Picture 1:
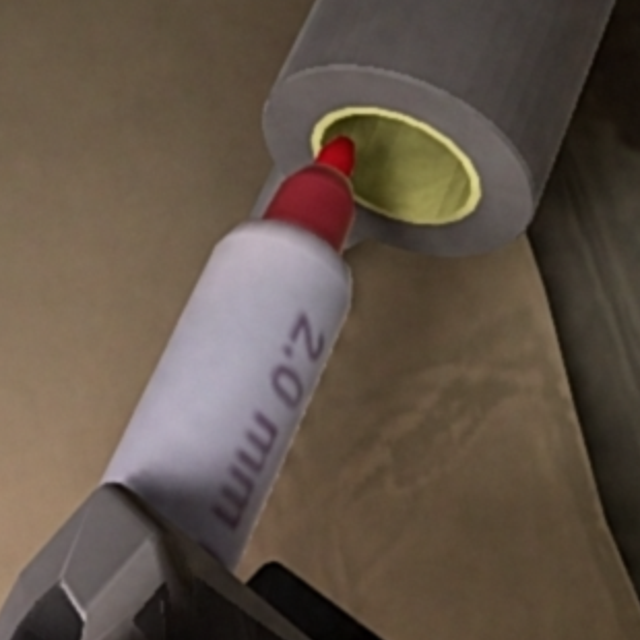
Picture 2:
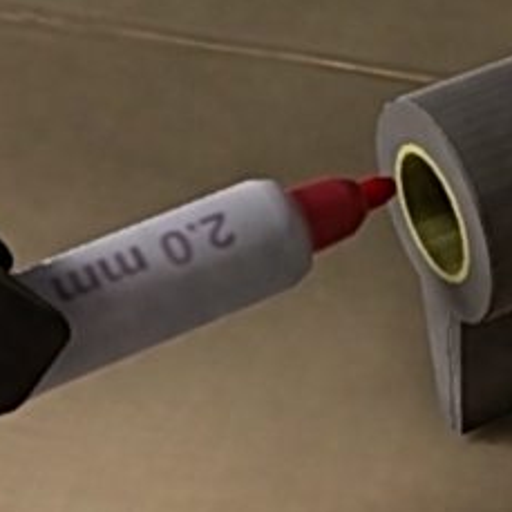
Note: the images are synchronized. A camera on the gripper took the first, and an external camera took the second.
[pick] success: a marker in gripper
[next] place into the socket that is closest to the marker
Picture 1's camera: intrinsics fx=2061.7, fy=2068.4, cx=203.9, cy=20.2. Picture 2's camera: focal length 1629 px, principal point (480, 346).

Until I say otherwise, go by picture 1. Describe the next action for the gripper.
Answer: Move the marker 6.4 mm right and 3.4 mm farther from the camera. Then guide it straight in.
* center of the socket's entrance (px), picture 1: (394, 167)
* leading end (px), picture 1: (346, 139)
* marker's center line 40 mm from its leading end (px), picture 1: (209, 437)
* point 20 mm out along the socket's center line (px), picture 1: (334, 306)
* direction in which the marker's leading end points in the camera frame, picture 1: [0.39, -0.73, 0.56]
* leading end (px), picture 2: (396, 183)
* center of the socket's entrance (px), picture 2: (431, 214)
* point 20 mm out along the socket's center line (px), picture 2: (302, 264)
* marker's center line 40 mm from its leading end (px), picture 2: (134, 290)
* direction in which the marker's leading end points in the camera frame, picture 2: [0.86, -0.39, 0.34]
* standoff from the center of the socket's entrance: 1.6 mm
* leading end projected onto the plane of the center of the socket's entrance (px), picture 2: (406, 179)
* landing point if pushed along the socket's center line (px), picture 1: (350, 128)
